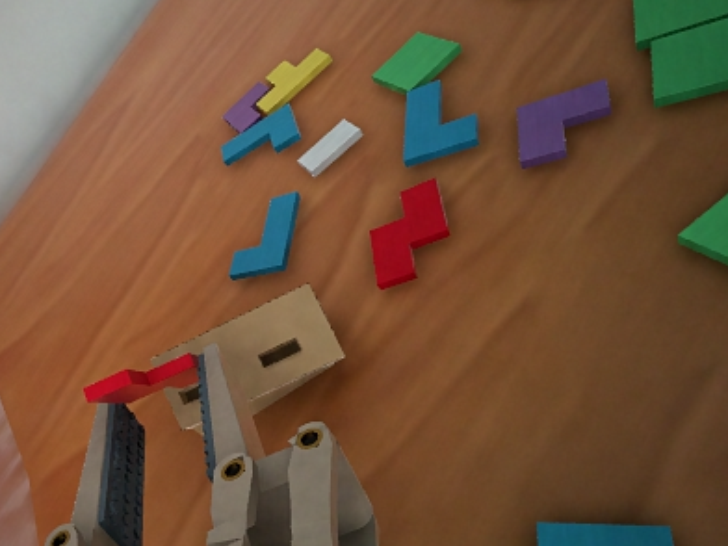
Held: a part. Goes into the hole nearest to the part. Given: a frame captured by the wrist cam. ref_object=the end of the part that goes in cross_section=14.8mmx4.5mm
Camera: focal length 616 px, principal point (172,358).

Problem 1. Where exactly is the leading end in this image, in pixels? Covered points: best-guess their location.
(198,374)
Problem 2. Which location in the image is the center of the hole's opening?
(199,390)
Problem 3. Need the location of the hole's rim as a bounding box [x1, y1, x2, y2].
[178, 374, 221, 405]
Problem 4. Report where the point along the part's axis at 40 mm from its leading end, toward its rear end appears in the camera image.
(158,366)
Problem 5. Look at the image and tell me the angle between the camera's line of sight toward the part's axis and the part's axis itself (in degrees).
17°
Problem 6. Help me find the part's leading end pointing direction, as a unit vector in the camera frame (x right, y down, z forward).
[0.33, 0.08, 0.94]
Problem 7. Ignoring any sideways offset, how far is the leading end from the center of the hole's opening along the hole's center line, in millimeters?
Can't tell exactly from nearly end-on: about 6 to 31 mm. A look from the side would settle it.
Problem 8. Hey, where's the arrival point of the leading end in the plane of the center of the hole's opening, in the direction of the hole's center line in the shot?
(206,376)
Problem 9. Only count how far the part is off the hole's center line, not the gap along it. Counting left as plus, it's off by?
-2.6 mm
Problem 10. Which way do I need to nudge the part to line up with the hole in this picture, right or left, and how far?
Left, 2.6 mm
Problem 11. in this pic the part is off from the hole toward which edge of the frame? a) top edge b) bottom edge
a
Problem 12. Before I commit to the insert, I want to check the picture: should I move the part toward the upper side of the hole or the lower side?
Move it toward the lower side in the picture.
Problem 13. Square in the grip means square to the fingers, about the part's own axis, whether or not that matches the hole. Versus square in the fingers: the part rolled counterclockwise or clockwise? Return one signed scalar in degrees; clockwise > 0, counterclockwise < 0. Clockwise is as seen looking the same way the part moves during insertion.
1
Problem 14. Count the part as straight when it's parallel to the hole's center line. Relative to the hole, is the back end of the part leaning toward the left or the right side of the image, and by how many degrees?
Toward the left side, 8 degrees
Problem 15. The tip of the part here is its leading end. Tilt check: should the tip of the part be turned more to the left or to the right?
left
